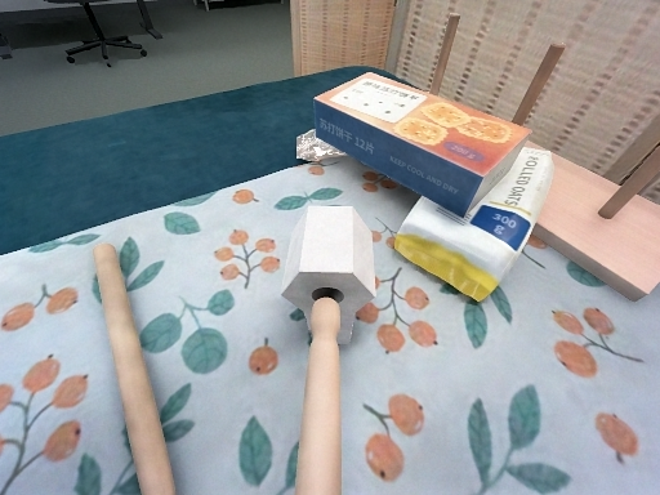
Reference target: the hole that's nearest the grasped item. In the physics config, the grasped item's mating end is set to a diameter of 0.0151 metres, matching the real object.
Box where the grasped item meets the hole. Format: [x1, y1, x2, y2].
[230, 230, 400, 400]
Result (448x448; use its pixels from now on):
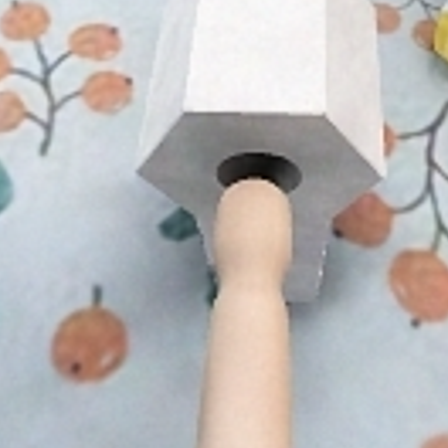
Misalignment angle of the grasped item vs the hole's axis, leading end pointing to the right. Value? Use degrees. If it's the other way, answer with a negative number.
-1
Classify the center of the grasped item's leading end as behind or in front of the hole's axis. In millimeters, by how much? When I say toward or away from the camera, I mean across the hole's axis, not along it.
in front, 9.8 mm
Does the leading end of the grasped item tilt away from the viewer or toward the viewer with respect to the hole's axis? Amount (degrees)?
away, 1°
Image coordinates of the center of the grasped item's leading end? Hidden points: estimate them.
(255, 183)
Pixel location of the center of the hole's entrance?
(258, 176)
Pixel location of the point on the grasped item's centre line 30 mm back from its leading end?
(248, 329)
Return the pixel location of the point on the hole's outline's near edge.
(260, 152)
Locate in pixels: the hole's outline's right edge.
(301, 178)
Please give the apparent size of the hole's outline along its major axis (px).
86 px
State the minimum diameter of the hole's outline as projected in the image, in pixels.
45 px
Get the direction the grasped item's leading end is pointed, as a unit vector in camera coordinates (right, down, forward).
[0.03, -0.74, 0.67]
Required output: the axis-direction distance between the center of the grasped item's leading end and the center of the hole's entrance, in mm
7.7 mm
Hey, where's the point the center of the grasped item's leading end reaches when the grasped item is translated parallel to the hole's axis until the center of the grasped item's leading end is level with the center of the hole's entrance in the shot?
(257, 151)
